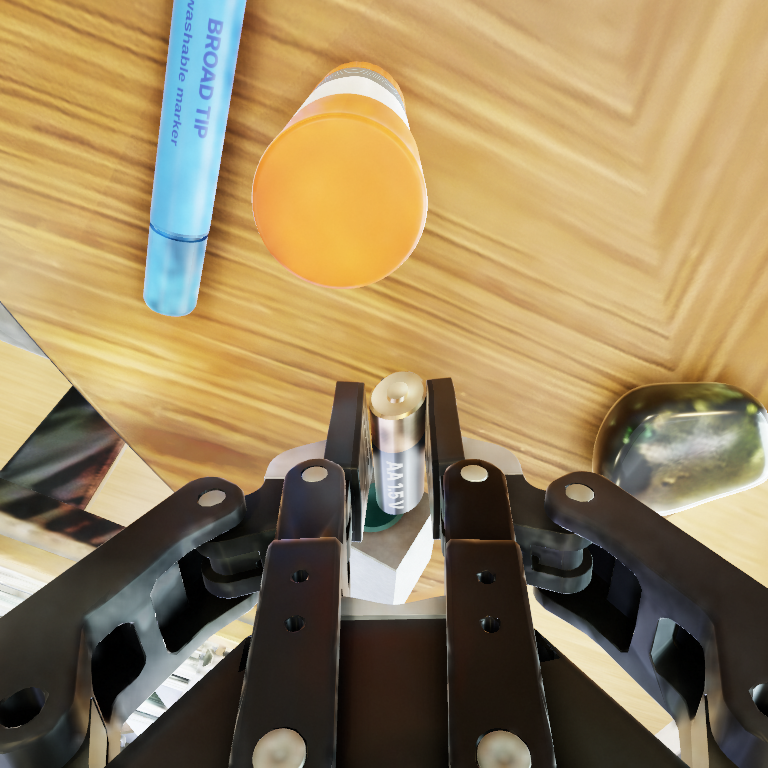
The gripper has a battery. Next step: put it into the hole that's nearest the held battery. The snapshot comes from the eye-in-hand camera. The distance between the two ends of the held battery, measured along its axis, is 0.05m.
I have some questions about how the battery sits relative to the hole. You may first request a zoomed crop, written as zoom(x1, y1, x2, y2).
zoom(260, 360, 510, 610)
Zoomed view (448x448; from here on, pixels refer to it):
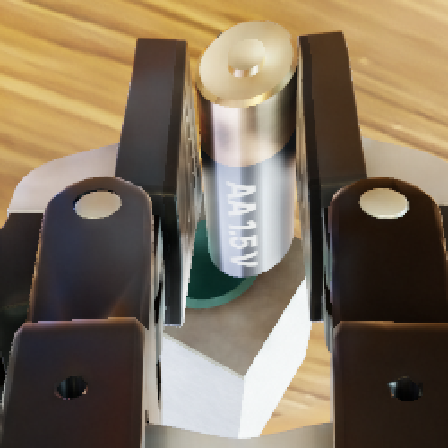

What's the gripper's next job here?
Swing the battery's rear end 3.7° to the right and 4.2° away from the viewer, pivoting on its leading end. Shift the battery 6.7 mm to the left and 1.9 mm away from the viewer. Then guide it straight in.

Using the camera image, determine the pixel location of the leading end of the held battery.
[250, 242]

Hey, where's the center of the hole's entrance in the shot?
[210, 262]

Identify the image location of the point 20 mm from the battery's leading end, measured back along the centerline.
[249, 176]

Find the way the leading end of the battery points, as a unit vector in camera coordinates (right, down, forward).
[0.03, 0.64, 0.77]

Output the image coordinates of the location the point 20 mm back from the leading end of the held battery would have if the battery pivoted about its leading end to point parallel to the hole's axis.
[257, 169]

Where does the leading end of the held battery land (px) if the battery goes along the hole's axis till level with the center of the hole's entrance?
[247, 275]
